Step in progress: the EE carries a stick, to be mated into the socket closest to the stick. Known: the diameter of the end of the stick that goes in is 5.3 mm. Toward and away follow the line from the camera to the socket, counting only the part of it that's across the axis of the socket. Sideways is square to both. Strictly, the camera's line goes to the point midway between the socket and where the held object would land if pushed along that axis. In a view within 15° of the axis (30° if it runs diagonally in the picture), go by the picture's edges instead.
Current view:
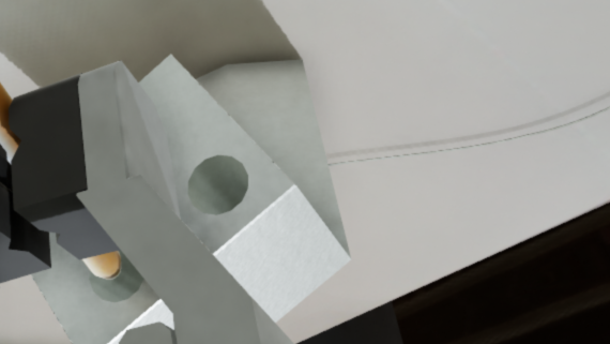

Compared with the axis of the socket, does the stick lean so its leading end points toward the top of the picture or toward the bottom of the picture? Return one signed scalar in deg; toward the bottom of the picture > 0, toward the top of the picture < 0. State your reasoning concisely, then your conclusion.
Leading end at (111, 270)
30 mm back along its center line: (21, 146)
If it were straight, that would be at (7, 202)
The difference has a component of 55.0 px toward the top of the picture
At about 7.72 px/mm, that's 55.0 / 7.72 = 7.1 mm
Its back end leans asin(7.1 / 30) = 14° that way, so its leading end points toward the bottom of the picture
Final answer: 14
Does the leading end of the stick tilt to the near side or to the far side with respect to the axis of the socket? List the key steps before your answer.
Leading end at (111, 270)
30 mm back along its center line: (21, 146)
If it were straight, that would be at (7, 202)
The difference has a component of 24.9 px to the far side
At about 5.84 px/mm, that's 24.9 / 5.84 = 4.3 mm
Its back end leans asin(4.3 / 30) = 8° that way, so its leading end points to the near side
Final answer: Near side
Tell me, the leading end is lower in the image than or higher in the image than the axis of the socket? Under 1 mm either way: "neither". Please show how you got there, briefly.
Leading end at (111, 270), socket at (117, 271)
Gap along the axis ≈ 1.9 mm
Pushed straight in, it lands at (117, 274)
Its miss has a component of 2.7 px toward the bottom of the picture
Scale that way ≈ 6.42 px/mm
Offset = 2.7 / 6.42 = 0.4 mm
Final answer: neither
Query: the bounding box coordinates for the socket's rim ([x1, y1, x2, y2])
[89, 241, 145, 302]
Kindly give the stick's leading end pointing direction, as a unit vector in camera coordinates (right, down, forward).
[0.42, 0.64, 0.64]
